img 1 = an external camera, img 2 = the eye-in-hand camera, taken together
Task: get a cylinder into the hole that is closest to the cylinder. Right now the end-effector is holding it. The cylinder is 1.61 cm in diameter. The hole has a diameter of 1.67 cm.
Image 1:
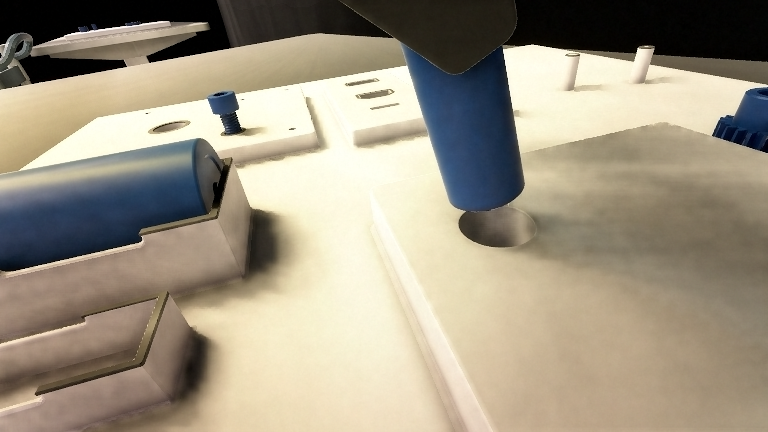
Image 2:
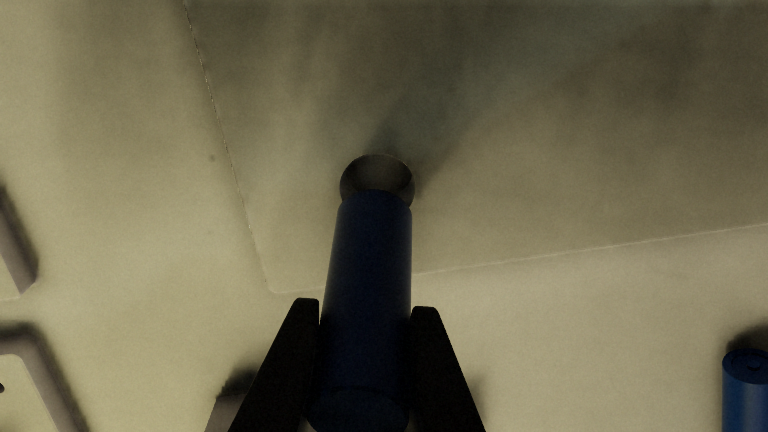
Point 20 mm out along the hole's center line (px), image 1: (503, 141)
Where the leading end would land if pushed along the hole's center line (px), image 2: (375, 200)
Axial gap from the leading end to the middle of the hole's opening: 9.0 mm
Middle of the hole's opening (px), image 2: (377, 188)
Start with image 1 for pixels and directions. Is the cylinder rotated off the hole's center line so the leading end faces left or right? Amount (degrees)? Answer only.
14° right
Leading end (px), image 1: (485, 190)
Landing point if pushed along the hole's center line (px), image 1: (483, 224)
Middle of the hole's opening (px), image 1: (496, 223)
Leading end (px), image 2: (374, 217)
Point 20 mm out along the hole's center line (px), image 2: (374, 228)
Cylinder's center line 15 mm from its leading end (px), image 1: (470, 127)
